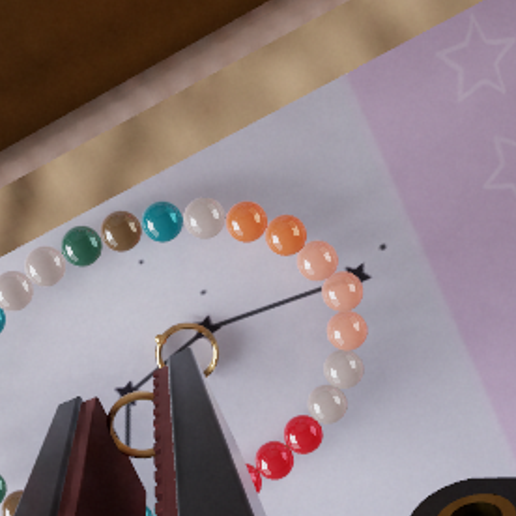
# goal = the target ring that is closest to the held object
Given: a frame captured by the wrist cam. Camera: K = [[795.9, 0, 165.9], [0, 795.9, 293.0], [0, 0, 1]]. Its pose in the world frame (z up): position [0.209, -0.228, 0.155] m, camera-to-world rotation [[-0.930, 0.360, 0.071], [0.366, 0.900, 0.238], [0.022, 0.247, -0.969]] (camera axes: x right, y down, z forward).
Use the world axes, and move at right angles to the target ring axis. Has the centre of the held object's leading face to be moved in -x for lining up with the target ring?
yes
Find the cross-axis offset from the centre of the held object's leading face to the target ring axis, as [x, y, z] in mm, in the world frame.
[-9.9, -2.9, 0.0]
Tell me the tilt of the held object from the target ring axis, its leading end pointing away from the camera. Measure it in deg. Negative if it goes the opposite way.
-3
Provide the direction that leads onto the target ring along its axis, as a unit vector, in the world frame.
[0.00, 0.00, -1.00]
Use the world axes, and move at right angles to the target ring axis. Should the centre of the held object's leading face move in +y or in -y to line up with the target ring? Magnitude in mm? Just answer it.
2.9 mm -y
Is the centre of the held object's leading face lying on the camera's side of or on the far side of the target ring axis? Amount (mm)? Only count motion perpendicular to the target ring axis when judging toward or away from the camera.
5.9 mm to the far side
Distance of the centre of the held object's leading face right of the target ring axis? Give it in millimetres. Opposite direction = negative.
-8.5
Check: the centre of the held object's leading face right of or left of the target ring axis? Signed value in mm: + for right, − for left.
-8.5
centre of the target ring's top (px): [185, 354]
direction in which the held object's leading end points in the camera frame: [-0.04, -0.30, 0.95]
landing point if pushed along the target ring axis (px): [144, 385]
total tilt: 3°
